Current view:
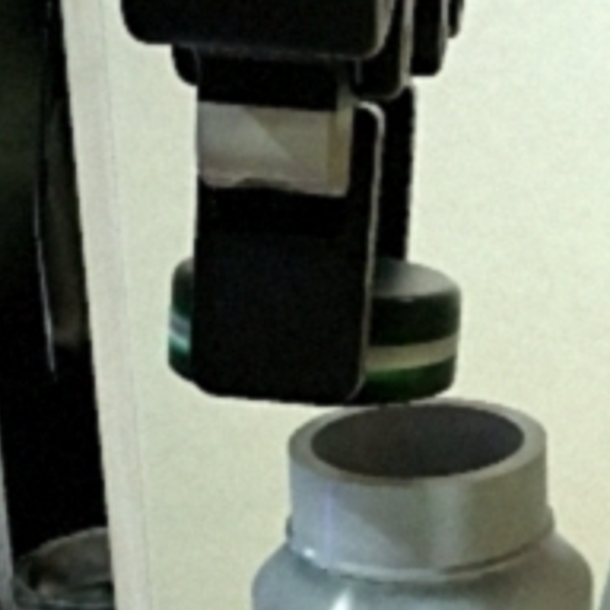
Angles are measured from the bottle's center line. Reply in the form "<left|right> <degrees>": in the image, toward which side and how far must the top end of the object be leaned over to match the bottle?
left 6.7
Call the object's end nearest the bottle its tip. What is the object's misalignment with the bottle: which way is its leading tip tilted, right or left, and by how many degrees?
Left, 6.7 degrees
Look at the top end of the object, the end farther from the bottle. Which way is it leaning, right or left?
Right
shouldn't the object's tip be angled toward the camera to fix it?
no
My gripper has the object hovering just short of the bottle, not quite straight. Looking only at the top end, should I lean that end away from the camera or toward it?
Toward the camera.
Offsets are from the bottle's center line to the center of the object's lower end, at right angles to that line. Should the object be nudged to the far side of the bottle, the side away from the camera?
Yes
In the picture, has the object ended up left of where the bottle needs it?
Yes
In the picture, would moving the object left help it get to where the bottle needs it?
No
